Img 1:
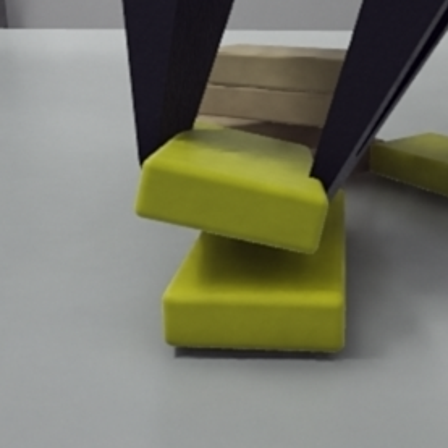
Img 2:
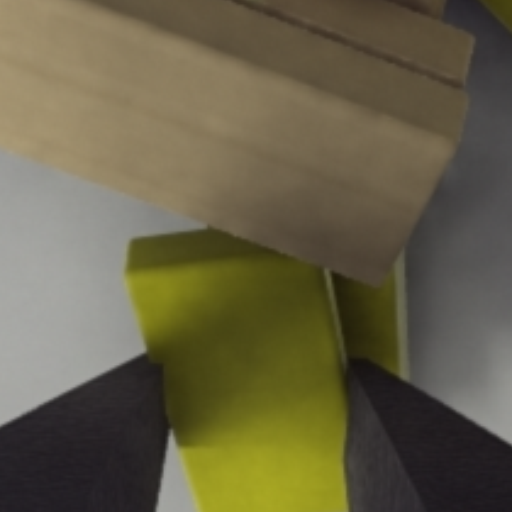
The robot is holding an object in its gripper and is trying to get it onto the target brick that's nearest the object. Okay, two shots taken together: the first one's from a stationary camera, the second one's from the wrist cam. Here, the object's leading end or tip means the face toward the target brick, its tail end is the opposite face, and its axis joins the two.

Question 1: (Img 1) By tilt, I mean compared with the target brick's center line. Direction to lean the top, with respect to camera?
Toward the camera.

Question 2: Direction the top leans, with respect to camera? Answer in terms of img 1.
Away from the camera.

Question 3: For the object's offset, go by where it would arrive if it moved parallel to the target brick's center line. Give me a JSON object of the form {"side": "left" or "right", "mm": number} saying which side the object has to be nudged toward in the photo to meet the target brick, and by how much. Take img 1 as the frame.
{"side": "right", "mm": 4.8}

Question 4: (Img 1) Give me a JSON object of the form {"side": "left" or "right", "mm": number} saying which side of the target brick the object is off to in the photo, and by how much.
{"side": "left", "mm": 4.8}

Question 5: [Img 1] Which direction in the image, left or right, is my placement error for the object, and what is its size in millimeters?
Left, 4.8 mm

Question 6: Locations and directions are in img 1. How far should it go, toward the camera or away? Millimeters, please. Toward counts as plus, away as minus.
+1.4 mm

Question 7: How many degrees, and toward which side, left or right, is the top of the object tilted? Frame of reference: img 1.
14 degrees, right
